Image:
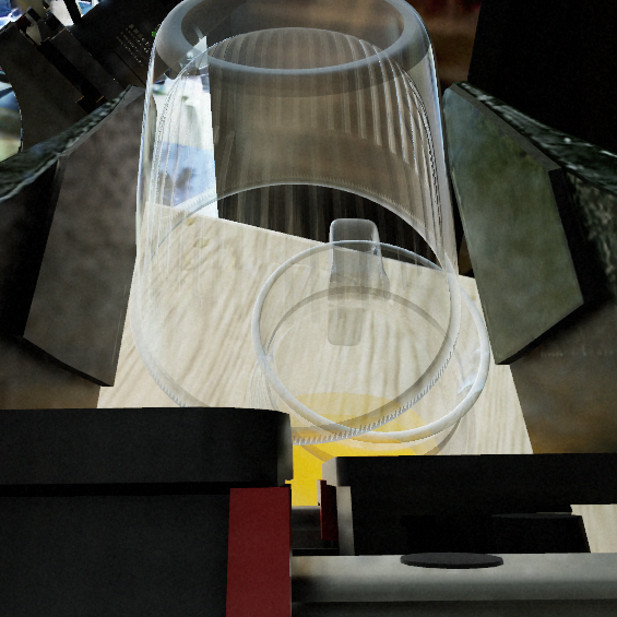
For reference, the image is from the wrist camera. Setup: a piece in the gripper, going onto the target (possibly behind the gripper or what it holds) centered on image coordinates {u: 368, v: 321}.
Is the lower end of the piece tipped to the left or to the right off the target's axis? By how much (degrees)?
Right, 1.0°

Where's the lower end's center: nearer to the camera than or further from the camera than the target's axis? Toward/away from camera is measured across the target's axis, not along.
Nearer

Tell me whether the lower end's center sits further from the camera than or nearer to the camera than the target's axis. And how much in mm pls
Nearer, 17 mm

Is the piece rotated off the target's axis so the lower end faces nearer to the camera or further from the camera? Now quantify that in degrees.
Further, 0.9°
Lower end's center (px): [294, 281]
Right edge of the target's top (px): [489, 335]
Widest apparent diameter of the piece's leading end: 331 px
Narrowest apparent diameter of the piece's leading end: 266 px
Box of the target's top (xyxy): [251, 238, 488, 440]
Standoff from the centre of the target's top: 32 mm
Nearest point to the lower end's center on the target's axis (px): [376, 247]
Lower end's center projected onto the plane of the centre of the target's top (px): [292, 358]
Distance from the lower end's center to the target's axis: 28 mm
